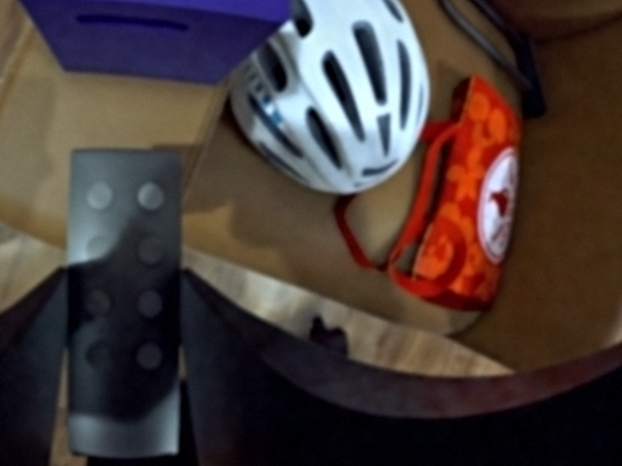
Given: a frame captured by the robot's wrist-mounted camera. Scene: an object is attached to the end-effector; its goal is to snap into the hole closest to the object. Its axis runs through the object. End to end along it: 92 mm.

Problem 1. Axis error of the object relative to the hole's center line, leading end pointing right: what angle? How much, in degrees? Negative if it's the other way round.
-4
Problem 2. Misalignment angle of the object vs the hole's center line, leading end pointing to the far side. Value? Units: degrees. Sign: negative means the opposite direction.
12
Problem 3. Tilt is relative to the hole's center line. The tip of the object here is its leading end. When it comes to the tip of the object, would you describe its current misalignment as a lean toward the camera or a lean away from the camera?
Away
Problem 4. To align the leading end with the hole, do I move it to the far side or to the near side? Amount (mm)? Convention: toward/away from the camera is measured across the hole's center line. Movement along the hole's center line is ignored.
Near side, 7 mm
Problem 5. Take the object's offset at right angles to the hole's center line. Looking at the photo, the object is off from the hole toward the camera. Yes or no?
No
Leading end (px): x=125, y=151
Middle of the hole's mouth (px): x=132, y=22
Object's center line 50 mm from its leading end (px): x=123, y=323
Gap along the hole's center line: 37 mm
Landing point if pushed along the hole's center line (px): x=137, y=31
